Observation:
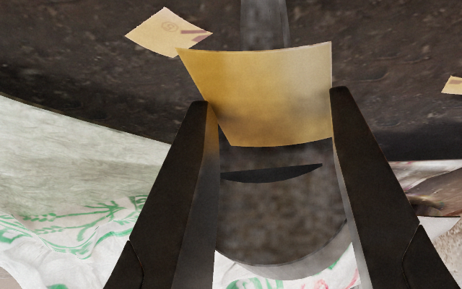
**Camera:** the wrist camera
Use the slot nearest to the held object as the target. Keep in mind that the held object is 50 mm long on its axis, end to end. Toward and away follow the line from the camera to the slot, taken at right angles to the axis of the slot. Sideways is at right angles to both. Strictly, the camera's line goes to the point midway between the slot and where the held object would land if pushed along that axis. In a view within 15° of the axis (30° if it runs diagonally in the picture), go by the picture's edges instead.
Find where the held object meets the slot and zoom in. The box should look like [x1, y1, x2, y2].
[160, 0, 440, 280]
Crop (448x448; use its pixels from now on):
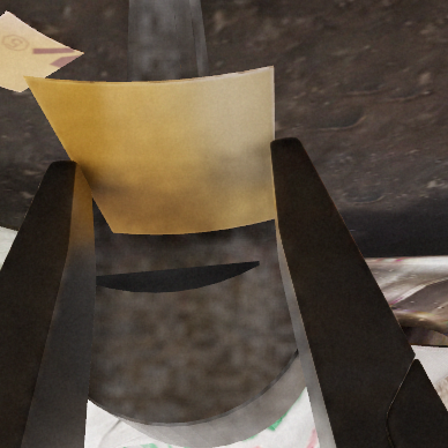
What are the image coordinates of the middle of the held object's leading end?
(194, 229)
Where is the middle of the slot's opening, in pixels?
(170, 280)
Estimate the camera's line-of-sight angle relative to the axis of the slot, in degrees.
20°
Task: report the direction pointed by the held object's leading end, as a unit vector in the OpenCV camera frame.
[0.24, 0.37, 0.90]
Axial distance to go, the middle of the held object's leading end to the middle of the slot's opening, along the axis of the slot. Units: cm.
0.62 cm
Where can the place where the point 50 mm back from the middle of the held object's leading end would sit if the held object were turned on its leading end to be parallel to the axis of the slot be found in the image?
(128, 77)
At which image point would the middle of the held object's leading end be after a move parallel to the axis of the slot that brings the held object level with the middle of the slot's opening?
(199, 242)
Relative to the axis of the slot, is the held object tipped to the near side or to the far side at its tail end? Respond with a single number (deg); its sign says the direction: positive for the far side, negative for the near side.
+1
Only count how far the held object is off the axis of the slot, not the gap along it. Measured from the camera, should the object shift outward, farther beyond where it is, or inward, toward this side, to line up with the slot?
Inward
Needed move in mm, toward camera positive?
4.0 mm
